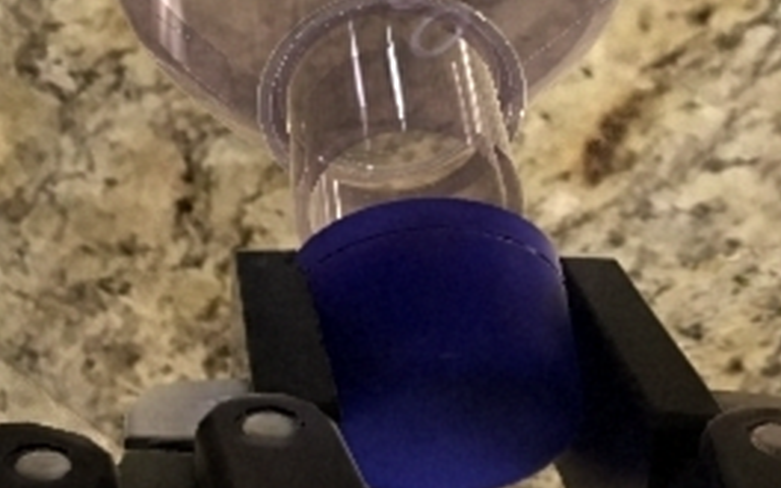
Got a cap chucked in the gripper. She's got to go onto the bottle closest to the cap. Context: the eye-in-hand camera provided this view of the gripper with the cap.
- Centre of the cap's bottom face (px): [420, 281]
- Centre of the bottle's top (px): [407, 210]
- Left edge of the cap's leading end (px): [285, 296]
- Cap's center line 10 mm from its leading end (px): [430, 359]
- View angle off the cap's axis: 55 deg
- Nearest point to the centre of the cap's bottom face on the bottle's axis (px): [412, 240]
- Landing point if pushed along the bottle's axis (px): [415, 250]

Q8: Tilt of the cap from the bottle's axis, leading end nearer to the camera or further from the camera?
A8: Nearer

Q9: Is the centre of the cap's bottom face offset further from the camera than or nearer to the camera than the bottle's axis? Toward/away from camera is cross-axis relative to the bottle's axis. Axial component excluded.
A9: Further

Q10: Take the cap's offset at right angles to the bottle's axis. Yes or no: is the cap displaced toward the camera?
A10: No
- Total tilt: 14 deg
